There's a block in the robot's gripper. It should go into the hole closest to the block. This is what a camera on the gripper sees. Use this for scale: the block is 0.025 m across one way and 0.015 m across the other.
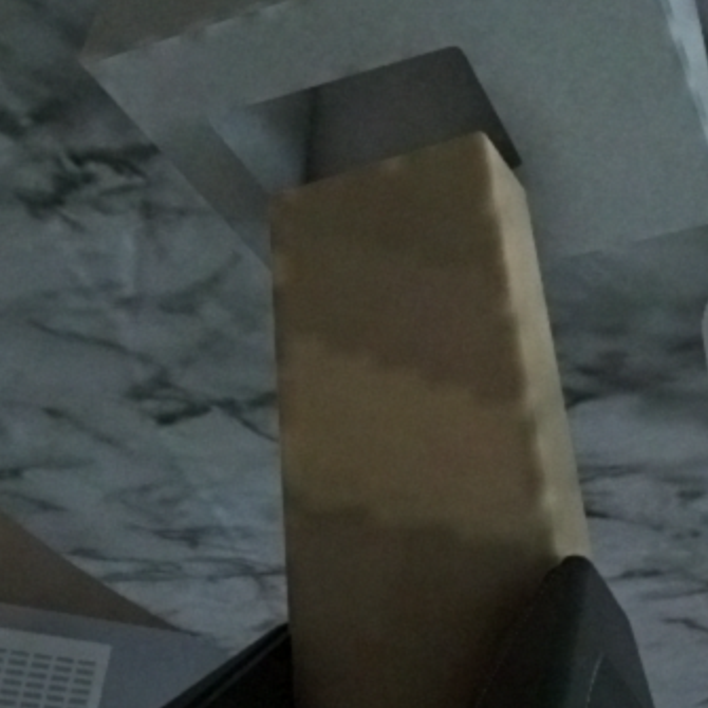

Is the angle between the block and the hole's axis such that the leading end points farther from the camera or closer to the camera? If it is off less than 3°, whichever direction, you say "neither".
closer

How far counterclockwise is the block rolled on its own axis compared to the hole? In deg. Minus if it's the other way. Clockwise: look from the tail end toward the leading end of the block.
-1

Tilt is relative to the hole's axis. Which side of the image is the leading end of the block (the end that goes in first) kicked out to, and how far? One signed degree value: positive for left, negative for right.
10°

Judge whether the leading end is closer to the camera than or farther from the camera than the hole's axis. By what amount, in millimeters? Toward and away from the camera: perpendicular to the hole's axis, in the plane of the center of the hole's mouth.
2 mm farther

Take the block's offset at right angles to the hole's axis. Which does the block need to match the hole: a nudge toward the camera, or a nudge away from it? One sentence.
It needs a nudge toward the camera.

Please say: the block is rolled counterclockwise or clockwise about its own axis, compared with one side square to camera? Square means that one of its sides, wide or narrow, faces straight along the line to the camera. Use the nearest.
counterclockwise

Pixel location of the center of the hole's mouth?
(369, 142)

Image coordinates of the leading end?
(399, 190)

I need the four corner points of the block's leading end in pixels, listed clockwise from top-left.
(264, 193), (483, 126), (525, 187), (327, 246)

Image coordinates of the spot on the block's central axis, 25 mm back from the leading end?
(425, 408)

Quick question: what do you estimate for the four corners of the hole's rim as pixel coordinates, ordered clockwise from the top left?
(205, 118), (458, 43), (524, 165), (295, 225)

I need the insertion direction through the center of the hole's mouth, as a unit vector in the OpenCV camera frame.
[-0.02, -0.75, 0.66]

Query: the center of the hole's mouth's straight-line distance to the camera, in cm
12.0 cm

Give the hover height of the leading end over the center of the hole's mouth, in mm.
5

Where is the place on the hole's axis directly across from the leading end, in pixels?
(366, 178)

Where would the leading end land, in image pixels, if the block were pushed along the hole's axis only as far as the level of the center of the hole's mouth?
(402, 155)
